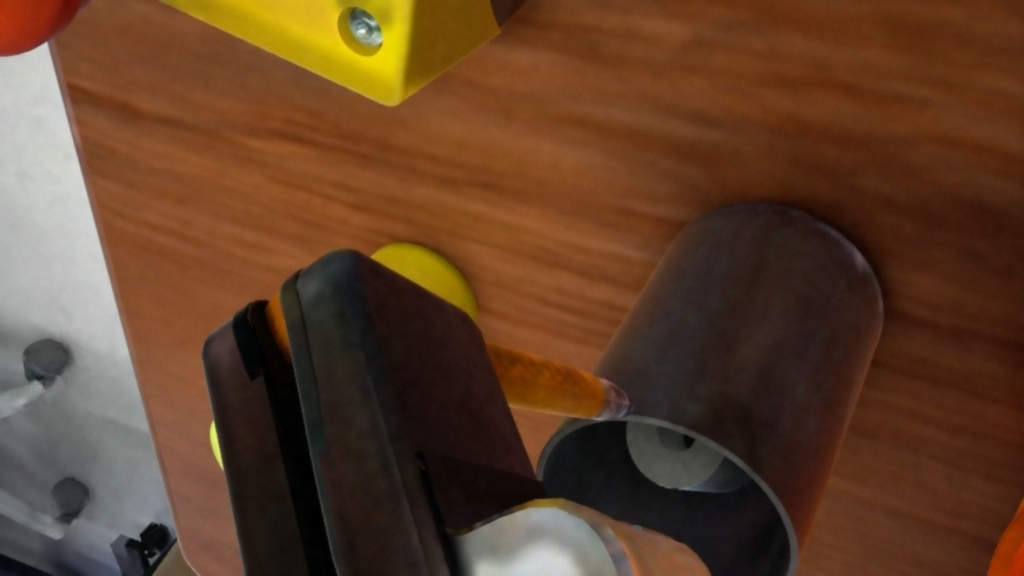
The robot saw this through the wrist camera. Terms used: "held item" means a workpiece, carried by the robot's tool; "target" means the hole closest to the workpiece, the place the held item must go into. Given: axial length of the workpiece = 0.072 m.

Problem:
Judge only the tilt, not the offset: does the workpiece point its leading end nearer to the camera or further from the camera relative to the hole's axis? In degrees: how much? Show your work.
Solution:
Leading end at (623, 404)
50 mm back along its center line: (429, 359)
If it were straight, that would be at (399, 357)
The difference has a component of 28.5 px nearer to the camera
At about 7.97 px/mm, that's 28.5 / 7.97 = 3.6 mm
Its back end leans asin(3.6 / 50) = 4° that way, so its leading end points further from the camera
So: Further, 4°

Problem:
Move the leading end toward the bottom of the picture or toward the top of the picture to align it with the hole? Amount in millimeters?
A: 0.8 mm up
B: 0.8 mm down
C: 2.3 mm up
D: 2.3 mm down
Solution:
D

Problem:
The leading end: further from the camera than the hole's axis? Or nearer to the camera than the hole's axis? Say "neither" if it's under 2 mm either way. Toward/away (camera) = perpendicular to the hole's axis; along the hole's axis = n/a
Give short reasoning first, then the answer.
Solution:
Leading end at (623, 404), hole at (676, 431)
Gap along the axis ≈ 32.3 mm
Pushed straight in, it lands at (712, 424)
Its miss has a component of 34.3 px nearer to the camera
Scale that way ≈ 5.75 px/mm
Offset = 34.3 / 5.75 = 6.0 mm
So: Nearer
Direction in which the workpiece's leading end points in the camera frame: [0.47, 0.18, 0.87]
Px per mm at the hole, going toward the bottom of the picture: 6.1
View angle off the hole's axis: 24°
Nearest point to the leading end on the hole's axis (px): (582, 413)
